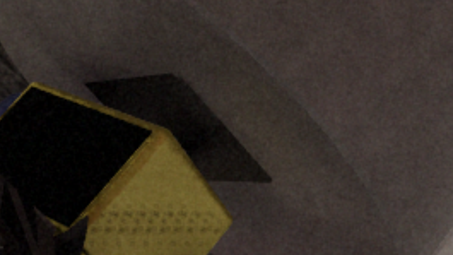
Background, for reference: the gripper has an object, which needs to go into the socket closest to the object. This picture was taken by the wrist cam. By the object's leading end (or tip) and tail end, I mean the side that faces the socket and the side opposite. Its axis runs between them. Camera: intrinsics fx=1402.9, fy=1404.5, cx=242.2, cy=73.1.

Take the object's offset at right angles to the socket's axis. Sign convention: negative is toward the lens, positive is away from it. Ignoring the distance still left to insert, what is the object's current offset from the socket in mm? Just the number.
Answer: -2.6

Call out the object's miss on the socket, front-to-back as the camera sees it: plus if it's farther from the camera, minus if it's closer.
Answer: -2.6 mm

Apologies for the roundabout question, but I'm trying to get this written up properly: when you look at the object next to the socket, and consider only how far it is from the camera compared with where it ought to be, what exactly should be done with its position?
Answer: Move it farther from the camera

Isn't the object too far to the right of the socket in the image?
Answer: No

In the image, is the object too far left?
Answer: Yes

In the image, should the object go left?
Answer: No
